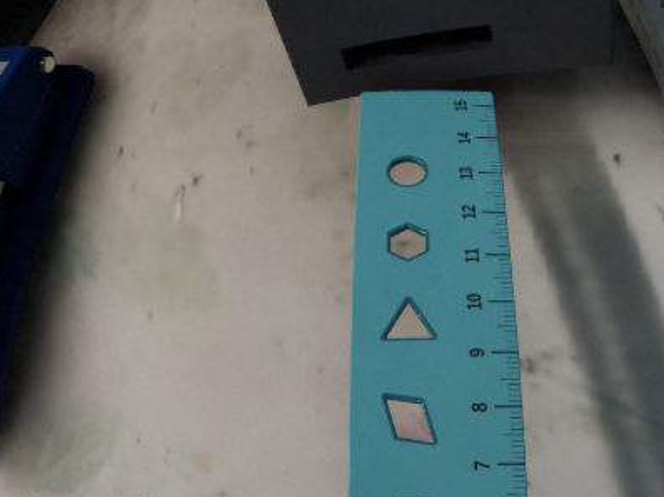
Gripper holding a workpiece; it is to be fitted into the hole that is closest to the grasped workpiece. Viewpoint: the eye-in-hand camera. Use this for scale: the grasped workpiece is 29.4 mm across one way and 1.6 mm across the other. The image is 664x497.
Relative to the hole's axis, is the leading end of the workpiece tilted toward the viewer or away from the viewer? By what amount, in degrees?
Toward, 10°
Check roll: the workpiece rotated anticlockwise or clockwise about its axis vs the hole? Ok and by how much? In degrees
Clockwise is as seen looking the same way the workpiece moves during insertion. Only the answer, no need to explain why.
Clockwise, 11°
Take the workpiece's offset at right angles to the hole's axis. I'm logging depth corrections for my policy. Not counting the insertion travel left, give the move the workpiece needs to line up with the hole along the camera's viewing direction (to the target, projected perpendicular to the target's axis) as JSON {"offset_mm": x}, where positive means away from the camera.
{"offset_mm": -8}
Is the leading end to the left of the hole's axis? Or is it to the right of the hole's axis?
Right
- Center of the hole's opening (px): [417, 46]
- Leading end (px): [426, 92]
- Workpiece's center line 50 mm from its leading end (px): [432, 279]
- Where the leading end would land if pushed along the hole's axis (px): [426, 75]
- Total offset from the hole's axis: 8 mm
